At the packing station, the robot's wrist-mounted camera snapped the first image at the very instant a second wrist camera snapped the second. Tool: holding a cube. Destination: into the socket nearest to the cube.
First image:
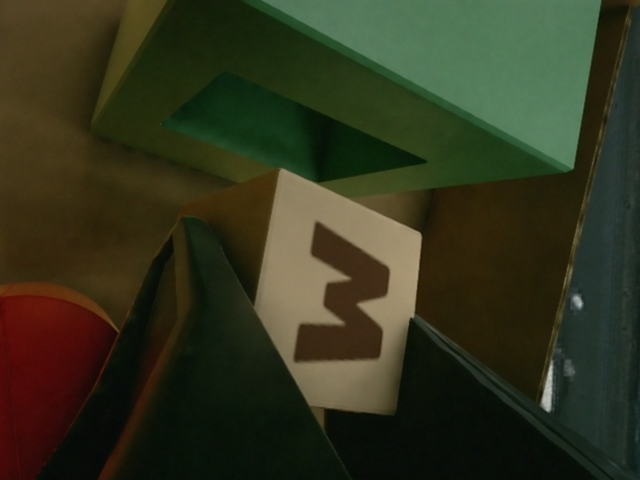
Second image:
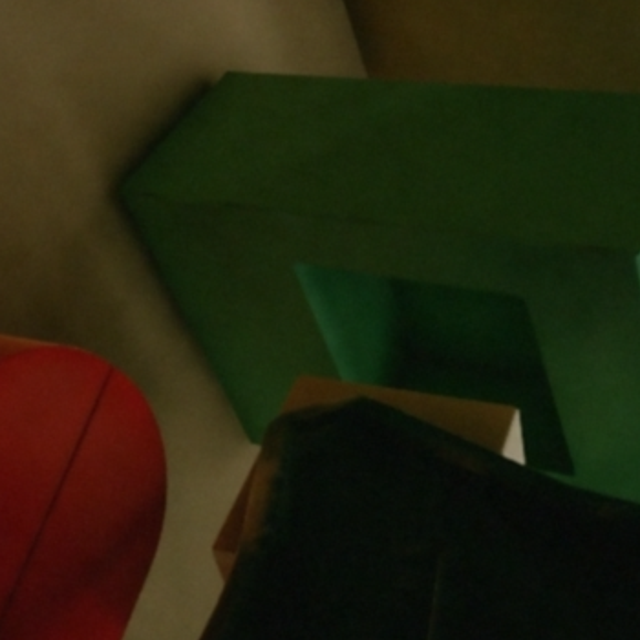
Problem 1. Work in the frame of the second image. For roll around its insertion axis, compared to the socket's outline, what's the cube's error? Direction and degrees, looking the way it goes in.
Clockwise 8°
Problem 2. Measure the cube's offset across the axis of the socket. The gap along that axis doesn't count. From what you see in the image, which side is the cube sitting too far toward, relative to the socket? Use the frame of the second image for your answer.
The right
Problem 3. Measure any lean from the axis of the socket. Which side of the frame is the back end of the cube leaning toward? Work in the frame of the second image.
Right
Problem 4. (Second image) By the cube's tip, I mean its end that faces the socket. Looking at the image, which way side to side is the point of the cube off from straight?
Left
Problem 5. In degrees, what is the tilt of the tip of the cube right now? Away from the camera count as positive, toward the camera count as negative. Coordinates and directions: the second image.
+6°
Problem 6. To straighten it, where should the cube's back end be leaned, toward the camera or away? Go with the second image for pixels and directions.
It should be leaned away from the camera.
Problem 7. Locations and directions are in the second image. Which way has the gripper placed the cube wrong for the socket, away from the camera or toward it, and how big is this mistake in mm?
Away from the camera, 2.5 mm.
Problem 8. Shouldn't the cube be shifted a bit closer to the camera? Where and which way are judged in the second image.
Yes
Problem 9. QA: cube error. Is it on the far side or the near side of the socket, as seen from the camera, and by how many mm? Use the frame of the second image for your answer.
Far side, 2.5 mm
